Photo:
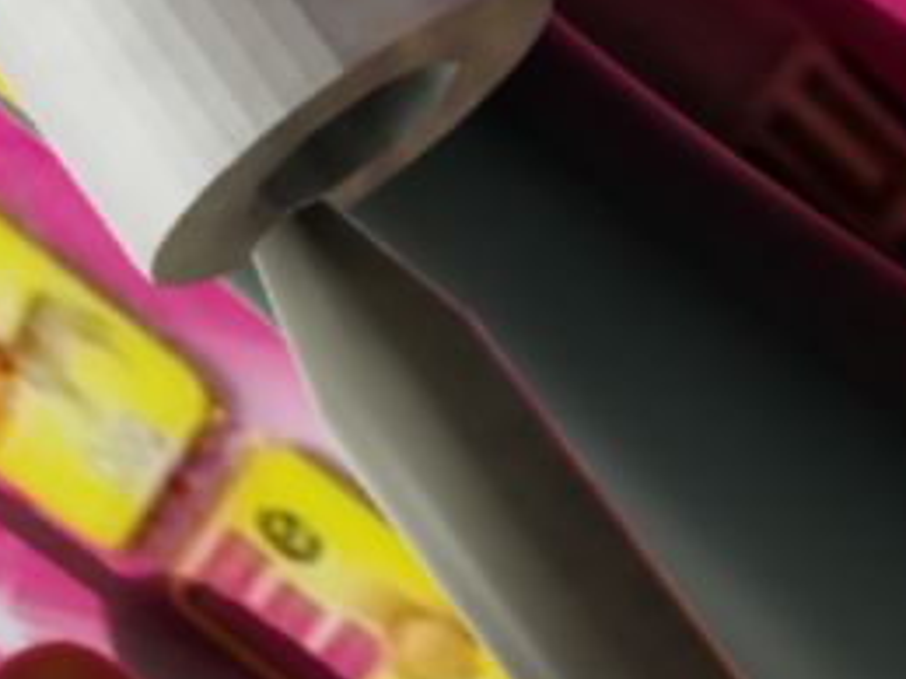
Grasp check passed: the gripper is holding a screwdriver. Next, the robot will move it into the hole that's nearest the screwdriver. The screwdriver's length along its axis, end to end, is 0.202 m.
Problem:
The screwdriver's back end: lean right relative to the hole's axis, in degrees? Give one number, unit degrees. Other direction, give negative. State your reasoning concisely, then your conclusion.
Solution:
Leading end at (290, 227)
10 mm back along its center line: (465, 463)
If it were straight, that would be at (462, 468)
The difference has a component of 4.6 px right
At about 29.76 px/mm, that's 4.6 / 29.76 = 0.2 mm
Its back end leans asin(0.2 / 10) = 1° that way, so its leading end points left
=> 1
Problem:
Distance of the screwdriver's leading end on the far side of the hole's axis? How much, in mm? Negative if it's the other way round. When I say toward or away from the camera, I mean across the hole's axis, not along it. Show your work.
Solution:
Leading end at (290, 227), hole at (353, 140)
Gap along the axis ≈ 1.0 mm
Pushed straight in, it lands at (272, 202)
Its miss has a component of 3.3 px away from the camera
Scale that way ≈ 6.73 px/mm
Offset = 3.3 / 6.73 = 0.5 mm
=> 0.5
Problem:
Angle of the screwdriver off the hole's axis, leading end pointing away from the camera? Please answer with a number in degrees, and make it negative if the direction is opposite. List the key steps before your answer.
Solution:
If it were straight, the screwdriver would be seen about 78° from end-on
It's seen about 75° from end-on
Its back end leans 78 - 75 = 3° toward the camera, so its leading end points away from the camera
=> 3
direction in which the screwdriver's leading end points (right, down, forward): [-0.59, -0.80, 0.07]
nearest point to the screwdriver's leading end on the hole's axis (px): (371, 165)
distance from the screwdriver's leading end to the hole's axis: 3.5 mm
